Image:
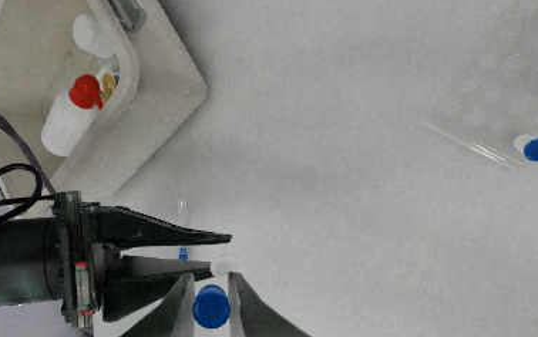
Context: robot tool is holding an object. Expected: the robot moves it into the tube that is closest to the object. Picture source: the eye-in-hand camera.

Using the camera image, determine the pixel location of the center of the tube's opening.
[222, 267]
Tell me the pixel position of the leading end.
[211, 297]
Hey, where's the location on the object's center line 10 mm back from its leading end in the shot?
[211, 304]
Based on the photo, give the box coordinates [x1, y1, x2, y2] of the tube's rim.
[211, 255, 234, 279]
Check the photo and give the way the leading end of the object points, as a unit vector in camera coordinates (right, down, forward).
[0.01, -0.07, 1.00]
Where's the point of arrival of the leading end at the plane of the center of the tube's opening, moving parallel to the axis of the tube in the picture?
[213, 278]
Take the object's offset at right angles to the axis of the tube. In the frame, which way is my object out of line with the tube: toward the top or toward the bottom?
bottom
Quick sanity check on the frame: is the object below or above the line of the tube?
Below
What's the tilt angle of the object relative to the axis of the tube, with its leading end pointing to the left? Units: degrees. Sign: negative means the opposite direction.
0
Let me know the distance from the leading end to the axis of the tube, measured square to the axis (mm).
7.1
